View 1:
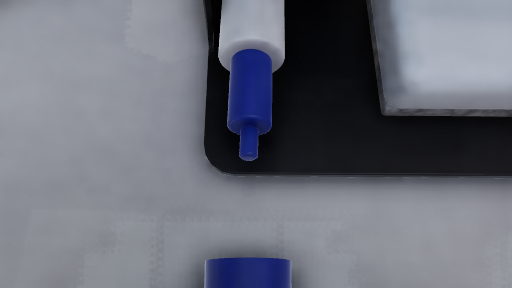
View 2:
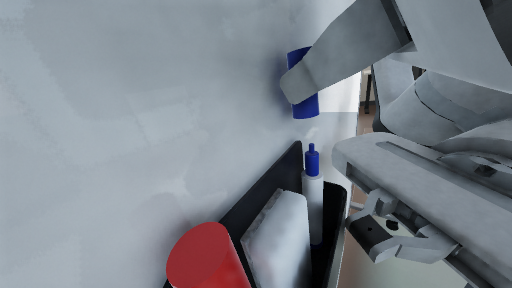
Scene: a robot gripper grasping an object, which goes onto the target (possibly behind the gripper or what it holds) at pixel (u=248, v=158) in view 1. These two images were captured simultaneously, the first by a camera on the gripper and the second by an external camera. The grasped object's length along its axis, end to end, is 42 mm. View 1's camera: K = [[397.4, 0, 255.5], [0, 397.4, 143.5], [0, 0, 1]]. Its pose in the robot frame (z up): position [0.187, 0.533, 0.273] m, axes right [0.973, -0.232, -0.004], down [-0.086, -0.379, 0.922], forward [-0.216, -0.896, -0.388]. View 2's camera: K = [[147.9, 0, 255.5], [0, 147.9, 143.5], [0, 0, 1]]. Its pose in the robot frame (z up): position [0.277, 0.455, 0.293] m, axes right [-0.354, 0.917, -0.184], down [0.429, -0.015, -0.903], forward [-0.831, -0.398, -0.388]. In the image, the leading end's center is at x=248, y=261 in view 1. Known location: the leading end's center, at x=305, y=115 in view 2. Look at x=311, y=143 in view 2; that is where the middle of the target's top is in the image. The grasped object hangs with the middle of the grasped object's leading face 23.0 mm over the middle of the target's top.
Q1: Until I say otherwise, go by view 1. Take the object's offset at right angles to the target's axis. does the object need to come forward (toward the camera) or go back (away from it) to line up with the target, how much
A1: forward, 3.3 mm

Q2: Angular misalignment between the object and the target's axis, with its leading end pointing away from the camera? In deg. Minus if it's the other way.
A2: -2
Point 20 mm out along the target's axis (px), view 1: x=247, y=245
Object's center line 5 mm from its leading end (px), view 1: x=248, y=285
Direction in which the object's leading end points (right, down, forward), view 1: [0.00, -0.93, 0.36]
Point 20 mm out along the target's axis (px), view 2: x=310, y=119
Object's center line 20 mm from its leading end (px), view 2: x=303, y=86
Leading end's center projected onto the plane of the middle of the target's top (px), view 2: x=307, y=143
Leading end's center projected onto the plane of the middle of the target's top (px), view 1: x=249, y=163

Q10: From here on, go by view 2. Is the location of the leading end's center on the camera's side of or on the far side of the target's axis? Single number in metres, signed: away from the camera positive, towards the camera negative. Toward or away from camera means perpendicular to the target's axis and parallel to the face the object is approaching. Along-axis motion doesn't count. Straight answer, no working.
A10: 0.0009

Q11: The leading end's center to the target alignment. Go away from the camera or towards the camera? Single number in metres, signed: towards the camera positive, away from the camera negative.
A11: 0.0009

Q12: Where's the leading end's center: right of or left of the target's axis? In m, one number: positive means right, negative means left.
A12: -0.0032

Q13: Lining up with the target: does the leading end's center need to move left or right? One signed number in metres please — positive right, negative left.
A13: 0.0032
